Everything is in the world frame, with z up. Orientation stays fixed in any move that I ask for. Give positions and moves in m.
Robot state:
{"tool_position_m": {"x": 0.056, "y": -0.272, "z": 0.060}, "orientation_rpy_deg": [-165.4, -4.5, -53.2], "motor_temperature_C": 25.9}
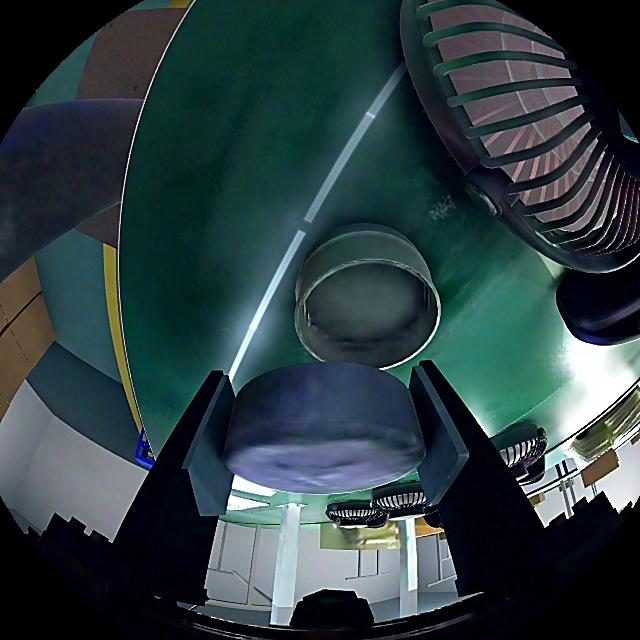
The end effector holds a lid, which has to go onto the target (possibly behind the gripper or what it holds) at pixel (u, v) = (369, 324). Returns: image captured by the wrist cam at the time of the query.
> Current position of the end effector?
{"x": 0.056, "y": -0.272, "z": 0.060}

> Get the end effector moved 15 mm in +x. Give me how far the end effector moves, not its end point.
{"x": 0.015, "y": 0.000, "z": 0.000}
